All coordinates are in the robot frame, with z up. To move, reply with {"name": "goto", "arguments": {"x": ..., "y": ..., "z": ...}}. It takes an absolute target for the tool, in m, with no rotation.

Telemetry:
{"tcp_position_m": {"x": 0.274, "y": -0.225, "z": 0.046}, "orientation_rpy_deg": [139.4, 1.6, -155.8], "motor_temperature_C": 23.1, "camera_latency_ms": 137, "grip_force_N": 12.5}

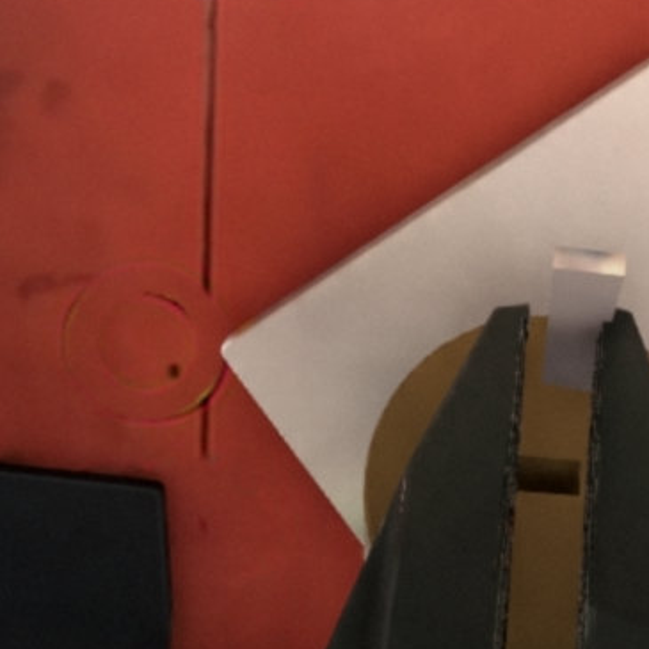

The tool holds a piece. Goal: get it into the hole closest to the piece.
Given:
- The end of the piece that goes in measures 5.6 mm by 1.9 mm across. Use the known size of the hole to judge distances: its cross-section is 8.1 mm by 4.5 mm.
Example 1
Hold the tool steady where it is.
{"name": "goto", "arguments": {"x": 0.274, "y": -0.225, "z": 0.046}}
